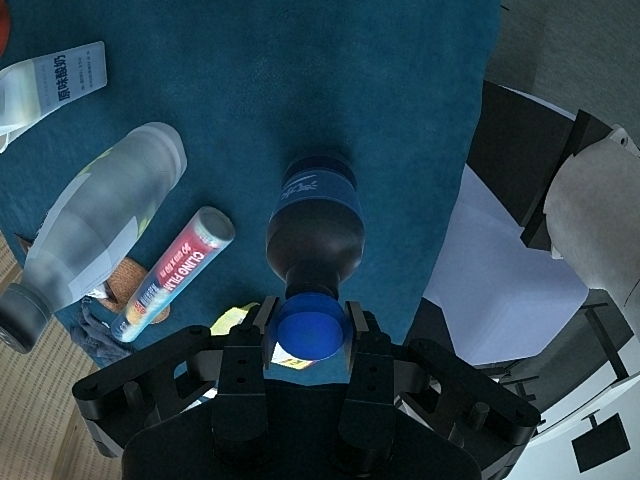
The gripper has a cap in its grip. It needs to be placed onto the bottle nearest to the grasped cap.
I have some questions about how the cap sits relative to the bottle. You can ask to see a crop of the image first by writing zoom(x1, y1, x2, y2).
zoom(240, 260, 350, 370)
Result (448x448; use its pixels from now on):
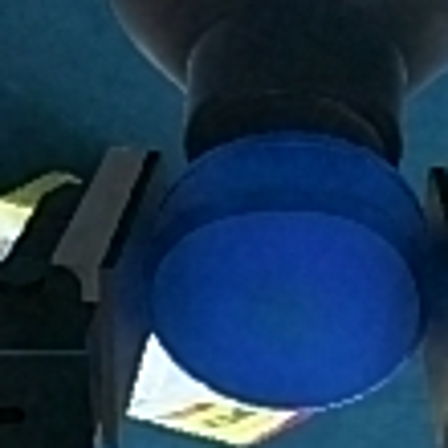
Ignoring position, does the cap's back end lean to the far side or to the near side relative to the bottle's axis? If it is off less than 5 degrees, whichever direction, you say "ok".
Near side
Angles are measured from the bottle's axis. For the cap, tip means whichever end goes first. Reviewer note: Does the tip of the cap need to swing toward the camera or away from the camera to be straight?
The tip needs to swing 22° toward the camera.
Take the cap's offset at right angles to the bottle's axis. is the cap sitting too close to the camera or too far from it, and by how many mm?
too far from the camera, 7 mm
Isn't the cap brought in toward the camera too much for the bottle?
No
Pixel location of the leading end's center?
(291, 244)
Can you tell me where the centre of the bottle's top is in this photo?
(292, 162)
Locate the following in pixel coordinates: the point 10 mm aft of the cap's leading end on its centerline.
(289, 288)
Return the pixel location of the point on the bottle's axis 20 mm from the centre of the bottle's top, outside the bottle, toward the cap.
(287, 293)
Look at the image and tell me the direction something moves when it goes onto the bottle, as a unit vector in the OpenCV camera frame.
[0.01, -0.62, 0.78]
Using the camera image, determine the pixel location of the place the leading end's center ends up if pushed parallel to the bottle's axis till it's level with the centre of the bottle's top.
(292, 196)
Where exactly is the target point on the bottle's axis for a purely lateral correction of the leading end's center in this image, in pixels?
(291, 211)
